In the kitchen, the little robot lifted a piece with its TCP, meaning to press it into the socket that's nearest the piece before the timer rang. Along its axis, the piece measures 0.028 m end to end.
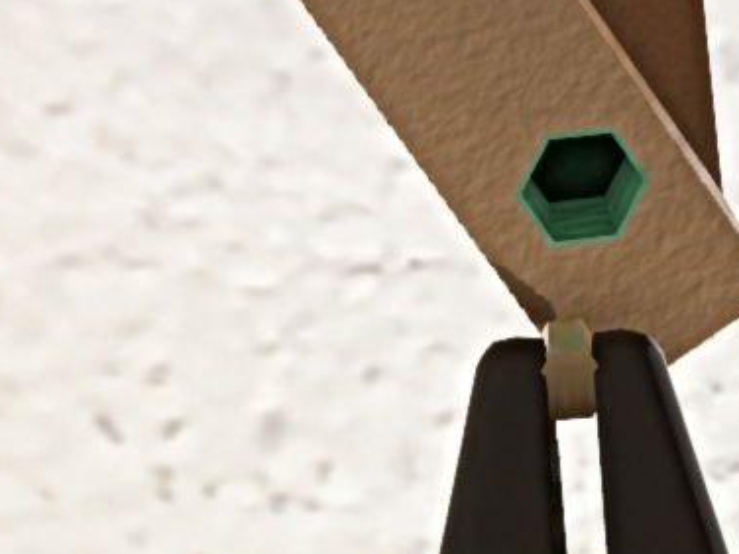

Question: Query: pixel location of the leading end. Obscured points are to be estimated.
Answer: [564, 329]
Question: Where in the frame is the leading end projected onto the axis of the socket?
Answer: [583, 188]
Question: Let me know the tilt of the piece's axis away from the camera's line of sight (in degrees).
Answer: 6 degrees
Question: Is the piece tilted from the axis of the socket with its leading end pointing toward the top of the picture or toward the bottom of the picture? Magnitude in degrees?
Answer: Down, 7 degrees
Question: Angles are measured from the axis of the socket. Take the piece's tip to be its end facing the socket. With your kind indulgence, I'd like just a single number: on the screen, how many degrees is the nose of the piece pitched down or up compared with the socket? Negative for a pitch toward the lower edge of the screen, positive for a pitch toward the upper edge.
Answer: -7°
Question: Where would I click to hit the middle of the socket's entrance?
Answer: [582, 187]
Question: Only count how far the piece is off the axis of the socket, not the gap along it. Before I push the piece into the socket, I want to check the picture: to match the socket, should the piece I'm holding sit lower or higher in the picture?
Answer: higher
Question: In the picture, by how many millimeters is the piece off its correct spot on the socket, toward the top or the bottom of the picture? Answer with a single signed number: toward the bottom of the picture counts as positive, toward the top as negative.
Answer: +9 mm
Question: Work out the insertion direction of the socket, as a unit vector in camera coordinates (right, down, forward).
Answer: [-0.14, -0.15, 0.98]
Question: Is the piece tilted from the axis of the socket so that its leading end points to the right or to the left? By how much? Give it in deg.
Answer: Right, 1 degree
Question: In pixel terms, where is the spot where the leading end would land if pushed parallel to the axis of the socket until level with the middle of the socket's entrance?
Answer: [564, 327]
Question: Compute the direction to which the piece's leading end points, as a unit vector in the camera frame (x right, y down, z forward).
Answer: [-0.12, -0.02, 0.99]
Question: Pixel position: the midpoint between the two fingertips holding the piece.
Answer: [572, 368]
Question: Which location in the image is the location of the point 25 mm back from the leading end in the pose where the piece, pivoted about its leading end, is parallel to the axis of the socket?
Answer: [580, 437]
